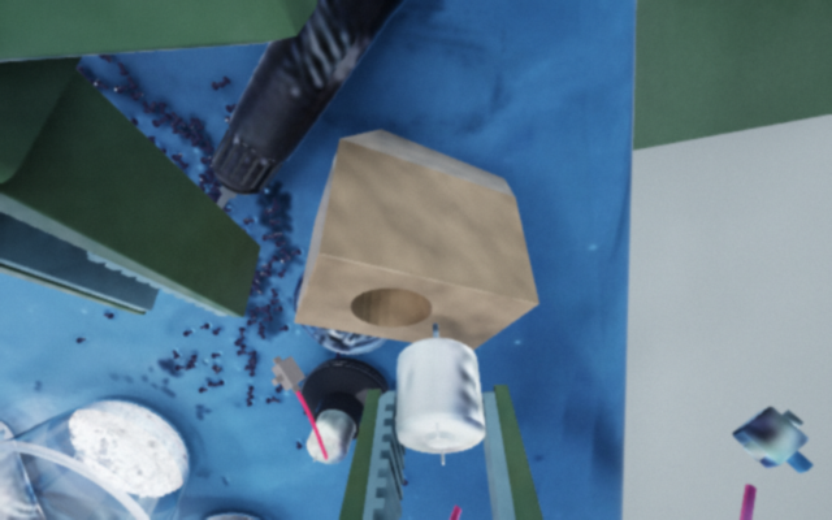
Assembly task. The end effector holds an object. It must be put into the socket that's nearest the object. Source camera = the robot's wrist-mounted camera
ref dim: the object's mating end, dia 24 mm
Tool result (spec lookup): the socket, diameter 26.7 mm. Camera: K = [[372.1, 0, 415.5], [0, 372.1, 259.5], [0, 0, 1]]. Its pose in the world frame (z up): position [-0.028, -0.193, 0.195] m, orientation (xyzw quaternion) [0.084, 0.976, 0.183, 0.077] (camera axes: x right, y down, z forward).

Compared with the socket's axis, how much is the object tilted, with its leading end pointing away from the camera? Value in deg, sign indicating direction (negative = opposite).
11
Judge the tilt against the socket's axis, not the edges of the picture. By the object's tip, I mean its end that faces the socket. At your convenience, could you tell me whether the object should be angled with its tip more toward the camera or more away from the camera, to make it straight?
Toward
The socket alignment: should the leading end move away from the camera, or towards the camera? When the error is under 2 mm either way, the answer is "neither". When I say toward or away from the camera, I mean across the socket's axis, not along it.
Towards
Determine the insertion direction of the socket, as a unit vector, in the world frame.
[0.00, -0.54, -0.84]
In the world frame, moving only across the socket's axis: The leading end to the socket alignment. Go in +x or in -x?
+x
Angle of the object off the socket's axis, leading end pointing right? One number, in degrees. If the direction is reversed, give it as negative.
1
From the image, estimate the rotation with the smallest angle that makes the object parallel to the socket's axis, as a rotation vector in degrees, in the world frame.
[-11, 2, -1]
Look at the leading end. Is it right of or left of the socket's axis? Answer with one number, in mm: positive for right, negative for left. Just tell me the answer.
14.4
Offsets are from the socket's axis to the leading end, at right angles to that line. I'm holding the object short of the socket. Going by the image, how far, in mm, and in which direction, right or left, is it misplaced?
14.4 mm, right
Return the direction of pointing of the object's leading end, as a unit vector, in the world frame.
[0.03, -0.38, -0.93]
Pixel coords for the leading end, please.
(435, 324)
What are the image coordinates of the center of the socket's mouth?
(391, 309)
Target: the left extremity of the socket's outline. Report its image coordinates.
(350, 309)
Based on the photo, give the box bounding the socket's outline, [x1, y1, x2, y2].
[350, 288, 432, 327]
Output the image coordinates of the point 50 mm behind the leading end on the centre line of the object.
(442, 499)
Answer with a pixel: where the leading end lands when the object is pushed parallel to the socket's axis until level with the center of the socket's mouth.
(435, 314)
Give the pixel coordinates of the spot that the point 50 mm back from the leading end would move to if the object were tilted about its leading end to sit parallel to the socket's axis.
(442, 506)
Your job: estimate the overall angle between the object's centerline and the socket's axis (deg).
11 degrees
